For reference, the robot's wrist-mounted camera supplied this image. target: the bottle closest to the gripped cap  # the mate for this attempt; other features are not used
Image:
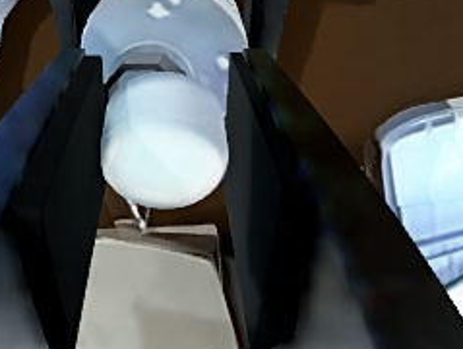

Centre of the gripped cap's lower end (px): [164, 121]
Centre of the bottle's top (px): [142, 104]
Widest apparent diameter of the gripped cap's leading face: 118 px
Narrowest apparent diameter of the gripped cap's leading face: 91 px
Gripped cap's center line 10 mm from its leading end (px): [163, 159]
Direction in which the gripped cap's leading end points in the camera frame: [0.02, -0.65, 0.76]
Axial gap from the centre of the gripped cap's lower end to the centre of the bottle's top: 4.0 mm
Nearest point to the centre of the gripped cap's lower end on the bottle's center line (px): [138, 111]
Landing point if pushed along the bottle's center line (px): [166, 113]

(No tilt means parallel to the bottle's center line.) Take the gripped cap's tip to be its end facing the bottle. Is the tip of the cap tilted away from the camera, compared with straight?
No

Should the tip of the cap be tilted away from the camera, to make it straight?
Yes

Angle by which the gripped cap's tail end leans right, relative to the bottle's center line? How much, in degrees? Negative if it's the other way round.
11
